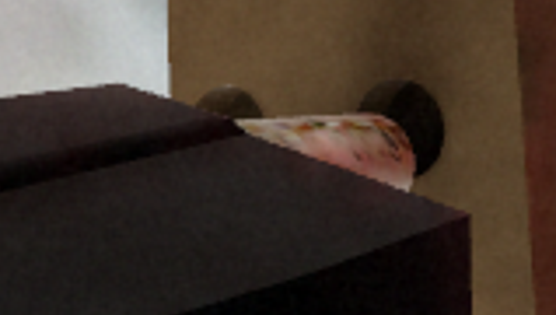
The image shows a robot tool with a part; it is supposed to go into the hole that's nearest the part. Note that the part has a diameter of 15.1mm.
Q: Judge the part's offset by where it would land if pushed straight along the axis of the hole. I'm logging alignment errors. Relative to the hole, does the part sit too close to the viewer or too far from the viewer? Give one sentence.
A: It sits too far from the viewer.
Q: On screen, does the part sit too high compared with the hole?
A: No
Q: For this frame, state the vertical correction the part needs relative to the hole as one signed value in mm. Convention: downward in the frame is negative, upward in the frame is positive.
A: +4.7 mm
